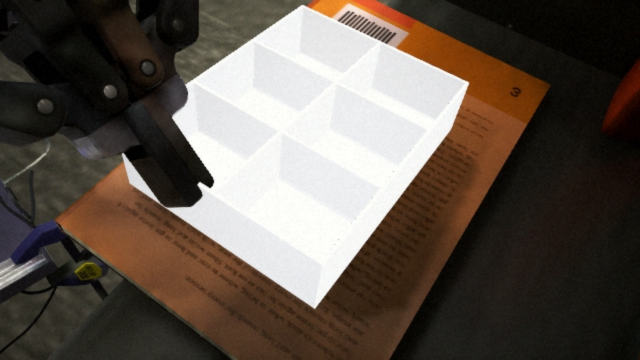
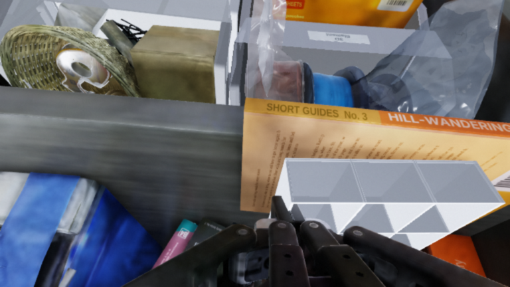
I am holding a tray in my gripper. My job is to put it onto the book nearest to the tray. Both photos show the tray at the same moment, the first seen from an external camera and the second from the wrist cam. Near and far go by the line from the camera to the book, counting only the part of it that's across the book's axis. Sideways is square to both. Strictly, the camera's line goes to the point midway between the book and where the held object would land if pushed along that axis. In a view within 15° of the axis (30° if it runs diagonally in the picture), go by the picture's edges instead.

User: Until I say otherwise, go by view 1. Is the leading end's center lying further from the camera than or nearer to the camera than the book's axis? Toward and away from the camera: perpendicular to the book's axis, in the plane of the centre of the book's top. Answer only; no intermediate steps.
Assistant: Nearer

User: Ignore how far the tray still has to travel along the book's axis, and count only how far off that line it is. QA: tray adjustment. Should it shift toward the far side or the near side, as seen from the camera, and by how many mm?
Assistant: Far side, 17.9 mm

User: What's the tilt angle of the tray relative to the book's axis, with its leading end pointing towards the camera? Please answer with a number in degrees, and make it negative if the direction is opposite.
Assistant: 6

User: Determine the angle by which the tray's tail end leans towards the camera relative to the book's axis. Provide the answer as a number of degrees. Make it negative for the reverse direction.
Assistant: -6

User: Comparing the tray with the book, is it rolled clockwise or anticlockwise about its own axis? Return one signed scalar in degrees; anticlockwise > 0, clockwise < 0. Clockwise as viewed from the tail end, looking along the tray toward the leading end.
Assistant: 0

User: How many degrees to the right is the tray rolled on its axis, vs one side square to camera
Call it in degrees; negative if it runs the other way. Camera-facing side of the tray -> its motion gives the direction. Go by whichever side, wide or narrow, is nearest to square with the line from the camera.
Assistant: -30

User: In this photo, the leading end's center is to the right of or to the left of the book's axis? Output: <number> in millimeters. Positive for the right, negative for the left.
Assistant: -14.3
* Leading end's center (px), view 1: (304, 154)
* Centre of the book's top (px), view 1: (338, 141)
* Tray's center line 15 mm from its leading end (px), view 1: (307, 129)
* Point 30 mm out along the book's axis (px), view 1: (346, 97)
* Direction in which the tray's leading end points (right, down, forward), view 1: [-0.11, 0.65, 0.75]
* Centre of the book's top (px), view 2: (380, 188)
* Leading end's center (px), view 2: (355, 194)
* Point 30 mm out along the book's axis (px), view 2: (389, 227)
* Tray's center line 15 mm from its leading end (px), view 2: (360, 214)
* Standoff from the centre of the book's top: 9.8 mm
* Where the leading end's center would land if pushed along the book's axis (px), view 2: (353, 182)
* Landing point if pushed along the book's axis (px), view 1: (303, 167)

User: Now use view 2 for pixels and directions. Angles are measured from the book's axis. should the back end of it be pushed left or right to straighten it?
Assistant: left

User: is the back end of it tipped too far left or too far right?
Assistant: right
